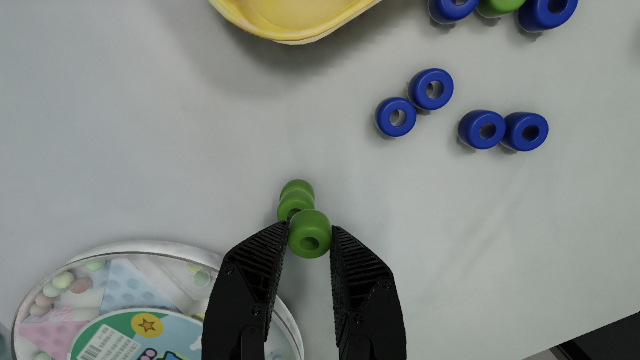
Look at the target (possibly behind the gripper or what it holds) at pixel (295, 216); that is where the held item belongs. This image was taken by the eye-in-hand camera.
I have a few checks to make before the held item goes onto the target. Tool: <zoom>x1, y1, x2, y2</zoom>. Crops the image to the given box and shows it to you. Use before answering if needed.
<zoom>260, 150, 390, 280</zoom>
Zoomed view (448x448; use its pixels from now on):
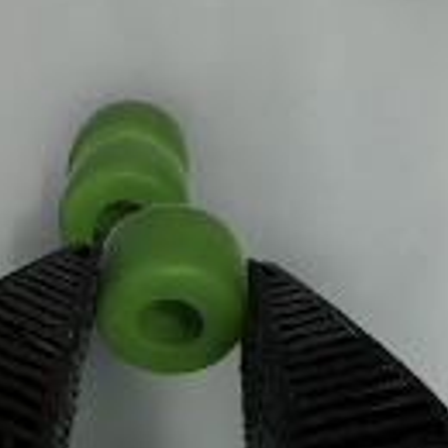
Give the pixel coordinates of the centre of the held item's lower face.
(173, 254)
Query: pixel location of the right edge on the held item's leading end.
(241, 262)
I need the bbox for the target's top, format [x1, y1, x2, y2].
[59, 169, 185, 284]
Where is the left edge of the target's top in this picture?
(59, 220)
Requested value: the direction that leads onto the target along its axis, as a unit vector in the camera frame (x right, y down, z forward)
[0.00, -0.32, 0.95]
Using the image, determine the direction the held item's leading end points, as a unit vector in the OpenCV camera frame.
[0.01, -0.52, 0.85]
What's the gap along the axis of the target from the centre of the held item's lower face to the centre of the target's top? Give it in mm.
12.4 mm
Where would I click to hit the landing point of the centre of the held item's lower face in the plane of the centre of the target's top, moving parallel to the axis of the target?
(175, 226)
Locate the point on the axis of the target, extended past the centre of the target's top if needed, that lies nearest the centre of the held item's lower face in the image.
(117, 256)
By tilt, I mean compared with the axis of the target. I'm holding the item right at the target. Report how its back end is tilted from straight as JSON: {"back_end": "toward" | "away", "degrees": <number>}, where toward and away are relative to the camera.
{"back_end": "away", "degrees": 13}
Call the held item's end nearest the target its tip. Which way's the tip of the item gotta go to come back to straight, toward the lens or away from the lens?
Away
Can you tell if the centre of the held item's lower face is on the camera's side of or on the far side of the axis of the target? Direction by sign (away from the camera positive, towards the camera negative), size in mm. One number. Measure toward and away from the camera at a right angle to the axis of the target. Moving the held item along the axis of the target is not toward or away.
-1.9
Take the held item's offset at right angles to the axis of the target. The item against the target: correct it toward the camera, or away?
away
